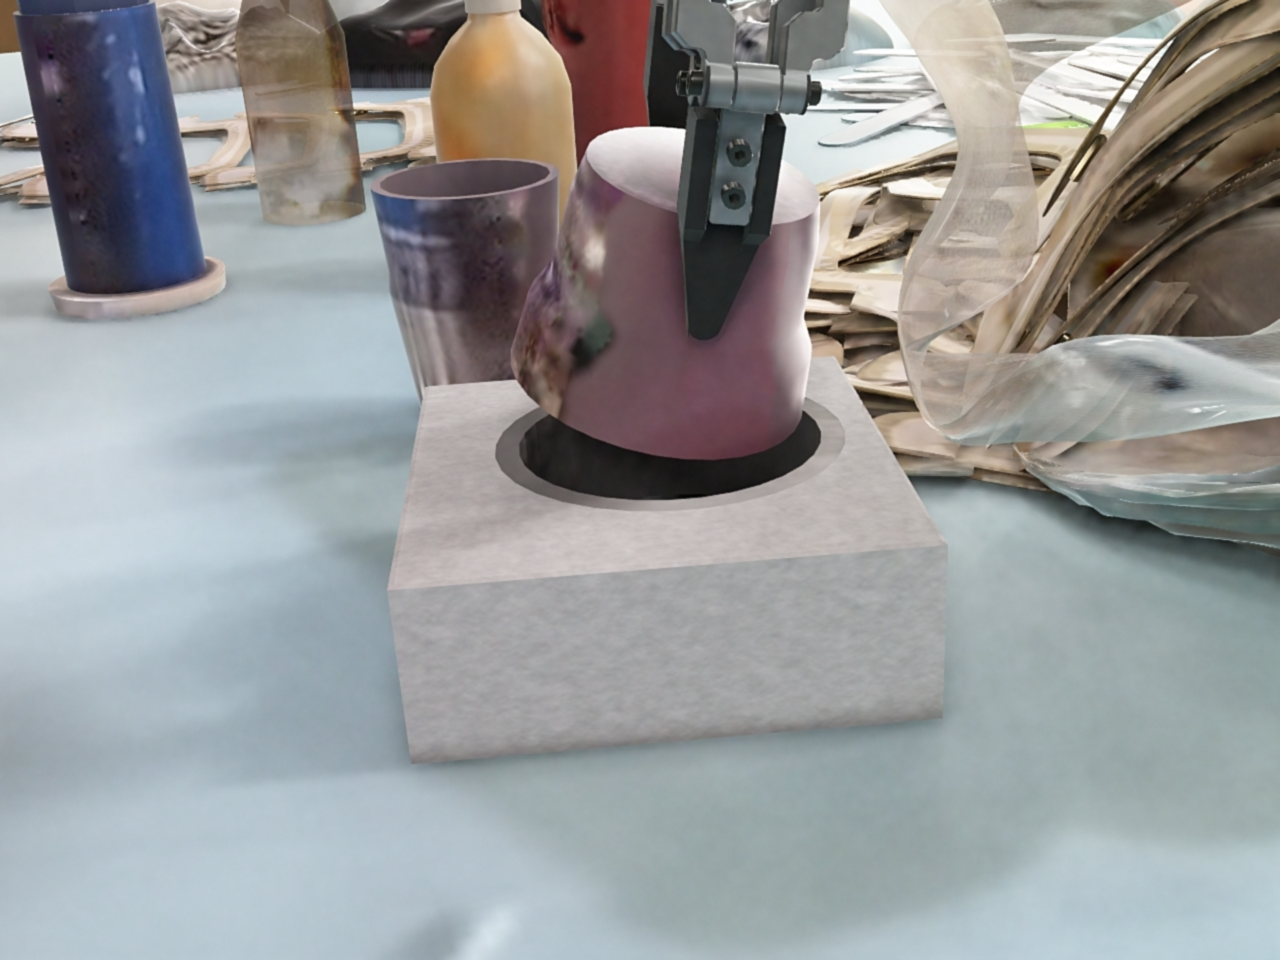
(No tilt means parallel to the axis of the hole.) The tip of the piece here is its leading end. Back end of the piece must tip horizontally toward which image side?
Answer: Left
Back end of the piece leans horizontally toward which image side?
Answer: Right
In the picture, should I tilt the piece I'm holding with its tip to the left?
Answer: No
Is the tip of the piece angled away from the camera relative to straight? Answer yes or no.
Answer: yes
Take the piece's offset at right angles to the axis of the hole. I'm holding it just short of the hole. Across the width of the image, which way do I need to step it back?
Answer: To the right.
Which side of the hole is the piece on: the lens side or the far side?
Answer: the far side
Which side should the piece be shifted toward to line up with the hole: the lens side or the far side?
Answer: the lens side
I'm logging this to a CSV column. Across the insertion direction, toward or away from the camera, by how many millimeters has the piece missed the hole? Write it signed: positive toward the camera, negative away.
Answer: -2.9
